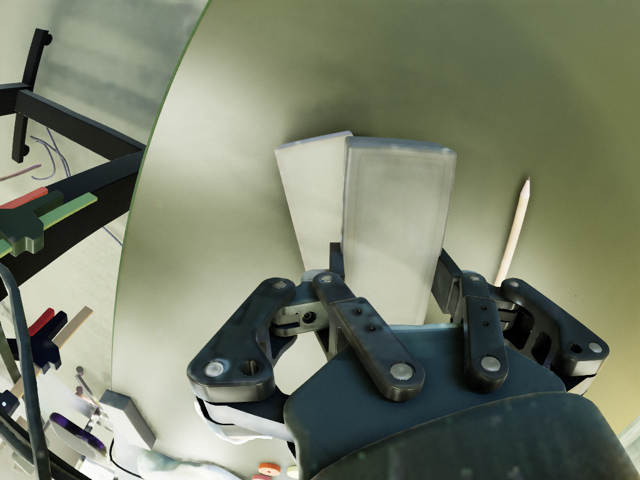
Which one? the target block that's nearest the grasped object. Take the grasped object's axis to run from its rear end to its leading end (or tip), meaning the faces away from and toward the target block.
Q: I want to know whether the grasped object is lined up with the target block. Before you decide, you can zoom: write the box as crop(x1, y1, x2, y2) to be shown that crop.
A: crop(200, 60, 510, 370)
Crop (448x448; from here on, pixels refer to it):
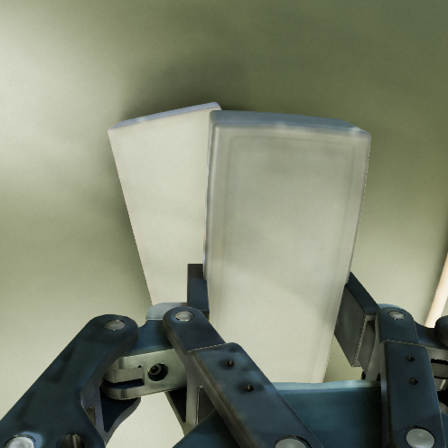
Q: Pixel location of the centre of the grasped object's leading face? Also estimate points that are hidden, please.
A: (263, 269)
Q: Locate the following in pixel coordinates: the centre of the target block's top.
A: (191, 252)
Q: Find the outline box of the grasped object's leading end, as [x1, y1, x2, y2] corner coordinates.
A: [195, 108, 343, 385]
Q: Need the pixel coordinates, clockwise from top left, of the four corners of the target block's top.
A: (106, 130), (221, 107), (260, 352), (167, 366)
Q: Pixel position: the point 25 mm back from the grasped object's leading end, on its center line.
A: (272, 301)
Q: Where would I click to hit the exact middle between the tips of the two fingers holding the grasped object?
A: (266, 286)
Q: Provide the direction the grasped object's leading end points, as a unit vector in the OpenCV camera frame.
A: [0.04, -0.44, 0.90]
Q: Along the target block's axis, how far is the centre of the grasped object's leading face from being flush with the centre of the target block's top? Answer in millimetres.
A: 24.4 mm
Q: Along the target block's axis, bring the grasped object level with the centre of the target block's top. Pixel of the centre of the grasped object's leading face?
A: (255, 246)
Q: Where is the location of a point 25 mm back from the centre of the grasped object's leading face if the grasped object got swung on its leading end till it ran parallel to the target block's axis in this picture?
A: (272, 299)
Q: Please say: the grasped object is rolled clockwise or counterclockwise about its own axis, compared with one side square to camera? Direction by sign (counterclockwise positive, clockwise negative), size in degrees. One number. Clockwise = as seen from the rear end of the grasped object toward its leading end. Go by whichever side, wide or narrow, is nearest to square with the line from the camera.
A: -21
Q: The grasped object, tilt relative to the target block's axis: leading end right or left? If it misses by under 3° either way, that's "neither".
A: neither
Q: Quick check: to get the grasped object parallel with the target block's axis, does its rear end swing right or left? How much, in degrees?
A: 0°
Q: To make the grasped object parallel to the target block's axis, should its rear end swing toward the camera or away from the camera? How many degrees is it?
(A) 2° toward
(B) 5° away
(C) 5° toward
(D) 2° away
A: A
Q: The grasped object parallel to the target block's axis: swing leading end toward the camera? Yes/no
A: no
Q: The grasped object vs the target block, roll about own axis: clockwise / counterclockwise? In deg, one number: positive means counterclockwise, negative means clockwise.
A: -13
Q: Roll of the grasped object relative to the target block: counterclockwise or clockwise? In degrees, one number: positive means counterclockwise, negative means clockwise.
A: -13
